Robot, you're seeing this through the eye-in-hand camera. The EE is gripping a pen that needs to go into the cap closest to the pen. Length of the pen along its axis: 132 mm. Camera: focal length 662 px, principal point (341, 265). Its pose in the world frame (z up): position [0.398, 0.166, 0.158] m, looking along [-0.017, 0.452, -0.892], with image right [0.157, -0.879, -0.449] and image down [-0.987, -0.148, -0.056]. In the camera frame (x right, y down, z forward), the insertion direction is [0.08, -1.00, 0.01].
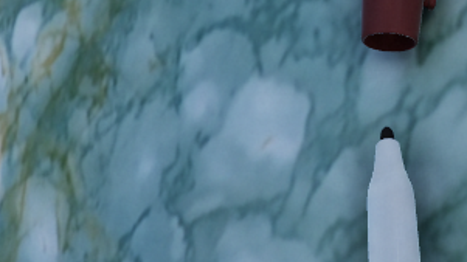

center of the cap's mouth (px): (389, 42)
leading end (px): (386, 127)
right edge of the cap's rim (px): (414, 44)
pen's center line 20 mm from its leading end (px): (392, 230)
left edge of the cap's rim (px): (364, 41)
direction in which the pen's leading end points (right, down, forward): [-0.03, -0.95, 0.32]
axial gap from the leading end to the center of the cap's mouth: 16.2 mm
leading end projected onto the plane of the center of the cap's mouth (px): (393, 37)
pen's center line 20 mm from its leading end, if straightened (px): (378, 237)
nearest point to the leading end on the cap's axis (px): (382, 130)
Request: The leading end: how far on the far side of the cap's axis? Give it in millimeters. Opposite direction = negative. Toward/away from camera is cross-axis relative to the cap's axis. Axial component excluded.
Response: -2.8
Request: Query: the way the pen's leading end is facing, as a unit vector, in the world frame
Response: [0.93, 0.31, -0.22]
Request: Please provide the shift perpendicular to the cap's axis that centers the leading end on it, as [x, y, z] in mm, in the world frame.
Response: [-0.1, 1.7, -2.3]
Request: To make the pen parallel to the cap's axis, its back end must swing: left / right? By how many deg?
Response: left, 7°
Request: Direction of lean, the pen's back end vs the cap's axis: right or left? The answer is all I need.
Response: right
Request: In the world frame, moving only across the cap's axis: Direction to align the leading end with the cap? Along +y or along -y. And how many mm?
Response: +y, 1.7 mm
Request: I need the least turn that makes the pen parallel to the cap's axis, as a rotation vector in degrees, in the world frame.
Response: [1, -13, -13]
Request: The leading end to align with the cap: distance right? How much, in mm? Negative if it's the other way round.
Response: -0.6
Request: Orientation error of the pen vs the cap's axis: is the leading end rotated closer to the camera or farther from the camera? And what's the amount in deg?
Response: farther, 18°
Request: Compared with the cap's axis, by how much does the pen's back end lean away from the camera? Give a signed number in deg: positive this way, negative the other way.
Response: -18
